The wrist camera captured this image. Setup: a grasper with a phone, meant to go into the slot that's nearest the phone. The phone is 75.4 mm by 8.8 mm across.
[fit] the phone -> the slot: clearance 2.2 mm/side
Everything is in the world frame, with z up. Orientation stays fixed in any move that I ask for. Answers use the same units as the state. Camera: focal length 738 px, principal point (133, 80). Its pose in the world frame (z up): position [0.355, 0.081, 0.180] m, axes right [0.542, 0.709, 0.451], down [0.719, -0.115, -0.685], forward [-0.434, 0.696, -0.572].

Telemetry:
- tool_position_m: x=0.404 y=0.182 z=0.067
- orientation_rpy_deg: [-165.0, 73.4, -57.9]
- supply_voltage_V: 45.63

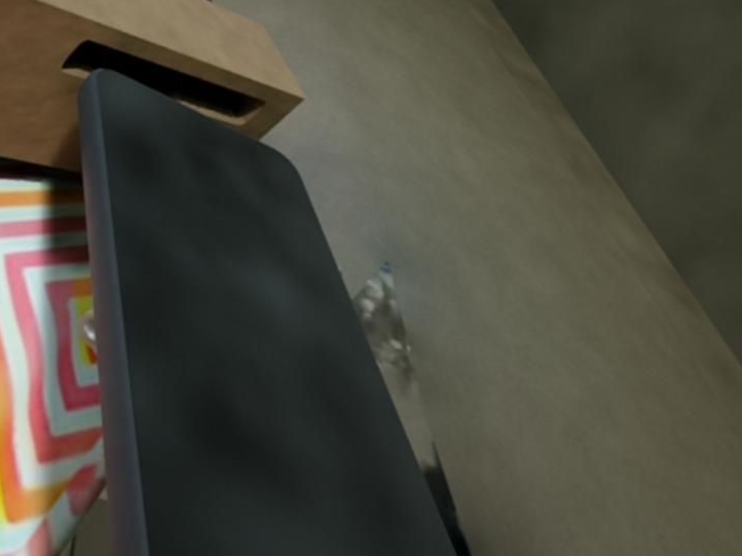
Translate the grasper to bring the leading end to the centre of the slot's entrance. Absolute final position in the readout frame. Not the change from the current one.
x=0.390 y=0.188 z=0.064
